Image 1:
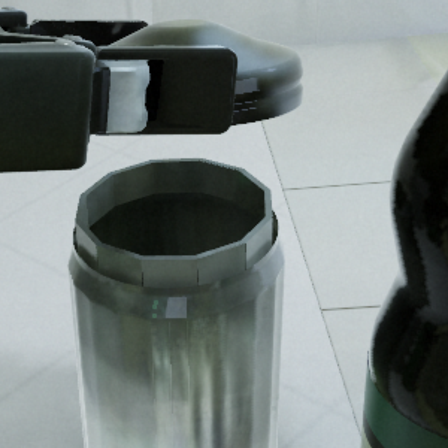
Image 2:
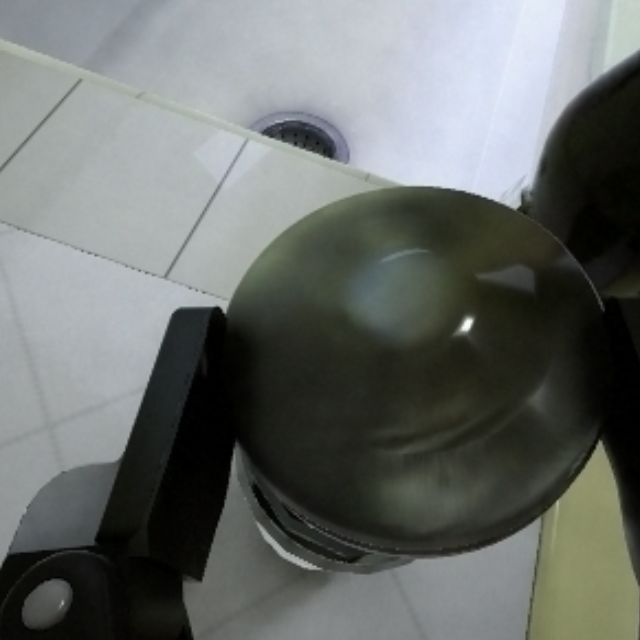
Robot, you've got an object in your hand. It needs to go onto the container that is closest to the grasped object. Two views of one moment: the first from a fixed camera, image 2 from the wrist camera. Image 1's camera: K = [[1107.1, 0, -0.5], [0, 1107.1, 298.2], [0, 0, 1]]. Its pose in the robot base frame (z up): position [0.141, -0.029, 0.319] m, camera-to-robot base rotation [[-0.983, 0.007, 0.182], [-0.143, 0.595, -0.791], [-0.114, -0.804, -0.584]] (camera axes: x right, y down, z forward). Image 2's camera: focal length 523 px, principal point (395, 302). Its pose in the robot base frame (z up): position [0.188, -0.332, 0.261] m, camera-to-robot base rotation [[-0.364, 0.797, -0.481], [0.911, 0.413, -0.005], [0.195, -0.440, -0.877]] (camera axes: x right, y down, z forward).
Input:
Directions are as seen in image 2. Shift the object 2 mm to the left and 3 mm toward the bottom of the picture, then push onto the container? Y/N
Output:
No. Tilt the object's top 14° to the right and 6° toward the bottom of the picture, pivoting on its leading end. Then make that move, and slide it straight on.
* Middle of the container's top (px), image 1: (172, 204)
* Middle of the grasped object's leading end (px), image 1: (181, 103)
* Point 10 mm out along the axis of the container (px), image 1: (172, 176)
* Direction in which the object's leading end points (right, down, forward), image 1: [0.07, 0.93, 0.36]
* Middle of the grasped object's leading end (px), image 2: (413, 360)
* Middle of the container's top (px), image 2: (372, 418)
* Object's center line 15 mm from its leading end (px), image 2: (412, 319)
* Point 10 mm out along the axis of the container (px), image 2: (379, 407)
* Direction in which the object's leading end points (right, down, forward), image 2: [0.05, 0.54, 0.84]
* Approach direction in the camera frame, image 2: [-0.19, 0.44, 0.88]
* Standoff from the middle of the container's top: 35 mm
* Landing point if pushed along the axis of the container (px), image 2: (382, 408)
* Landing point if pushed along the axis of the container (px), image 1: (183, 206)
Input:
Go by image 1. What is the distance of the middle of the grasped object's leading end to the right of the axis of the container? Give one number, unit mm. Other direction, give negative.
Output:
3
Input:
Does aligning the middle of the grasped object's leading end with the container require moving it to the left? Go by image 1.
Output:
Yes
